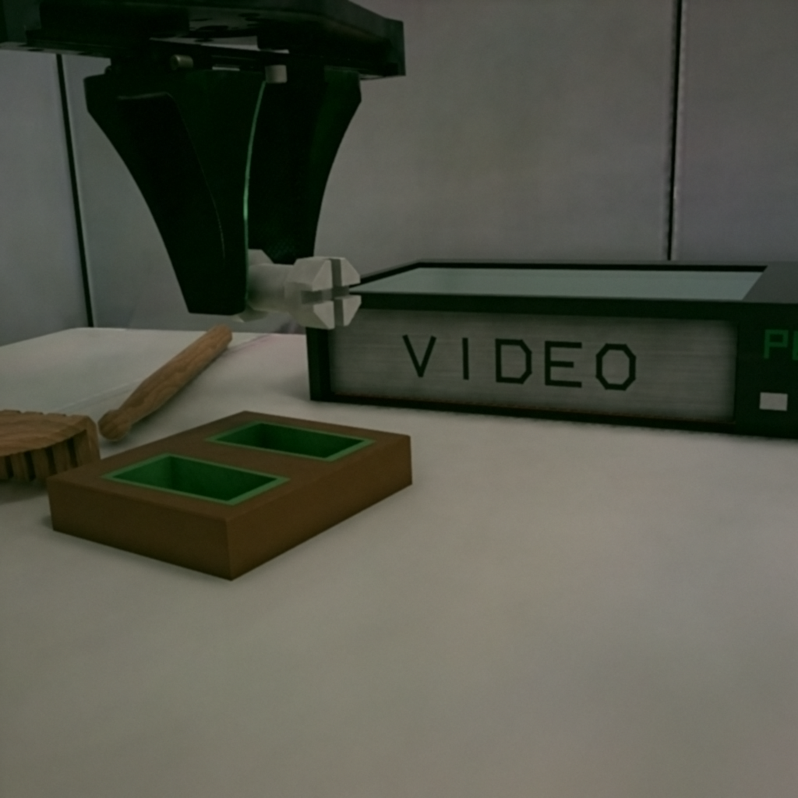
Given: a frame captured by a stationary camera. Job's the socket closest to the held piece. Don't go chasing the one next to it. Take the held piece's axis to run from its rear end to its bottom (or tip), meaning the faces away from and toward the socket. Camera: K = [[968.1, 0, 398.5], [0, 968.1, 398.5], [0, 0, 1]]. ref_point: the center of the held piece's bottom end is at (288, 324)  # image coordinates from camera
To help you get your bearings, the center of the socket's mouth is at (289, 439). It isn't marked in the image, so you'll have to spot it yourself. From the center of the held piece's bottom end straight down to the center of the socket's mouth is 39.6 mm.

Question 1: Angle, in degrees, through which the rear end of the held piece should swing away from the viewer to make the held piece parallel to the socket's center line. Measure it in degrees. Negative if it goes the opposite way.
0
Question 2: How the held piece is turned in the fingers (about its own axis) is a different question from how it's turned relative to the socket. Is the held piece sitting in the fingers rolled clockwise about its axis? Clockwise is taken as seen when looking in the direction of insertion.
yes
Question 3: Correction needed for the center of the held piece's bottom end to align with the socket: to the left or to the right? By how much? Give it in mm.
left, 2.1 mm
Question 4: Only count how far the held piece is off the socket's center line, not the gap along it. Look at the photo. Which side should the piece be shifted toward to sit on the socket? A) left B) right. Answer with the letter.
A
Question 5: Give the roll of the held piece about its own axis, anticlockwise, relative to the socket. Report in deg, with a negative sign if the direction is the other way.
-7
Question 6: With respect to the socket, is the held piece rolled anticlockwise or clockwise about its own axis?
clockwise
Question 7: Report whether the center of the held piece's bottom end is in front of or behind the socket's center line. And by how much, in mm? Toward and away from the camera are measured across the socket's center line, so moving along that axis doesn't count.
in front, 7.4 mm
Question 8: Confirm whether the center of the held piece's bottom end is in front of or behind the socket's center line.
in front
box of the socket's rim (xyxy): [213, 423, 367, 459]
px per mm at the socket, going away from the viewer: 0.8
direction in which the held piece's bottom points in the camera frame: [0.04, 0.97, 0.25]
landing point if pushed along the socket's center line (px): (296, 445)
